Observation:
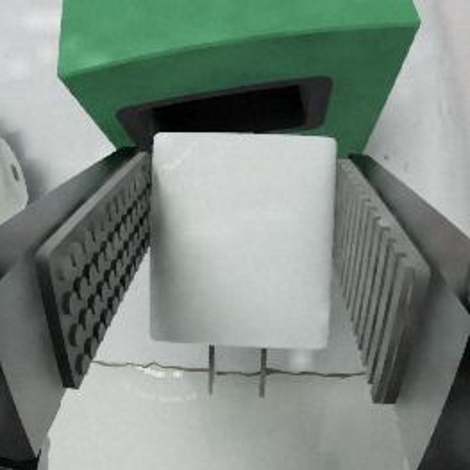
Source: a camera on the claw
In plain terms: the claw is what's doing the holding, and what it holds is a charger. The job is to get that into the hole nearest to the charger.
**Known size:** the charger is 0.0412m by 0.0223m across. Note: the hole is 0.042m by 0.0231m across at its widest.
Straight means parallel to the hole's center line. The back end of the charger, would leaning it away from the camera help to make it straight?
No
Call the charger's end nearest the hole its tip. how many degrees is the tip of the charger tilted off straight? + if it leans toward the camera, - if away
+15.2°
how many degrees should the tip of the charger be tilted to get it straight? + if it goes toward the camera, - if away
-15.2°
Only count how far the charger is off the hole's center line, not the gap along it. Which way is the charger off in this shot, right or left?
It's off to the right.
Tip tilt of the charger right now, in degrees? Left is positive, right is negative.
-10.5°
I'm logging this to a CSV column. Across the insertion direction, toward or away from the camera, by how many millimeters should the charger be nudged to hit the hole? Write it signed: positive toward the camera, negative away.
-3.3
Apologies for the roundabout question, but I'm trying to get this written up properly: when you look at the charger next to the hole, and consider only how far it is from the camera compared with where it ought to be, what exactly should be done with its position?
Move it farther from the camera
